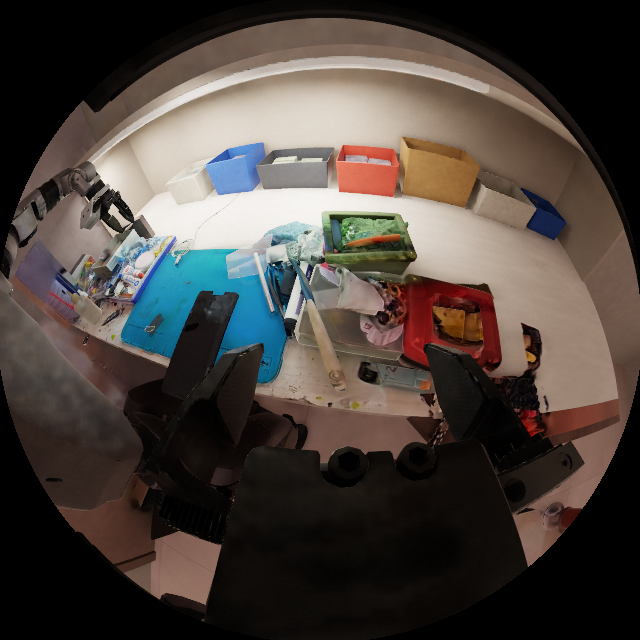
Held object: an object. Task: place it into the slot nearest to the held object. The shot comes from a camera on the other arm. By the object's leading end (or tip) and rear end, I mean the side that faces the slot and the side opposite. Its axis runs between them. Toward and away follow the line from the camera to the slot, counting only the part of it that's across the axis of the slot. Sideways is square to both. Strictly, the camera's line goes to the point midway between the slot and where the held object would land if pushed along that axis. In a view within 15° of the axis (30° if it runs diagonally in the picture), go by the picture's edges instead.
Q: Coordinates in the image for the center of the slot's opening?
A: (127, 228)
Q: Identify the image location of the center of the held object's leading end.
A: (129, 225)
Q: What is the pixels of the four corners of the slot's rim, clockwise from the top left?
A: (121, 231), (132, 225), (133, 226), (122, 232)
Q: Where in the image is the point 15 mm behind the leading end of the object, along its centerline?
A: (127, 228)
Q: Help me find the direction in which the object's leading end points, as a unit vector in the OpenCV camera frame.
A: [-0.26, -0.83, 0.49]
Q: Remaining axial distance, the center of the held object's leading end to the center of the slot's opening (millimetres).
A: Hard to tell from this far: probably 0 to 27 mm. A closer look would settle it.
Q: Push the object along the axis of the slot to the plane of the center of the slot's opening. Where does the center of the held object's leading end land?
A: (130, 224)
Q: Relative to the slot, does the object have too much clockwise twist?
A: No.
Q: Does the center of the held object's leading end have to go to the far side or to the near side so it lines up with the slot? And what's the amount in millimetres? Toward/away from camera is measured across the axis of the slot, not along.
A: Hard to tell from this view: somewhere between 7.0 mm to the far side and 22.0 mm to the far side. I'd look again from closer, or from another side.
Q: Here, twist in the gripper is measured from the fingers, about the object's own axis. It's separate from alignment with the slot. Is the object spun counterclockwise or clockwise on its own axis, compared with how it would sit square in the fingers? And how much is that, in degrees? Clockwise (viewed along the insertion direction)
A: counterclockwise, 1°
